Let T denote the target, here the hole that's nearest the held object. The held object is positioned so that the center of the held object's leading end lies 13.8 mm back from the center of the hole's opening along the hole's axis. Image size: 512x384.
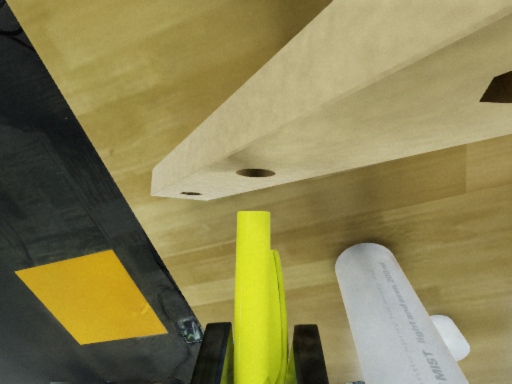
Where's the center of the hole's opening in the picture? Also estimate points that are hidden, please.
(255, 173)
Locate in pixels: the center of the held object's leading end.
(253, 211)
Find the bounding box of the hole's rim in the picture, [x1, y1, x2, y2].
[235, 168, 275, 177]
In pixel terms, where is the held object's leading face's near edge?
(253, 210)
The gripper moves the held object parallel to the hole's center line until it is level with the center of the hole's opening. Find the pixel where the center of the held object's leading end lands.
(255, 170)
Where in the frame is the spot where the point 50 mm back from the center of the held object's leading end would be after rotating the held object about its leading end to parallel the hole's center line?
(248, 379)
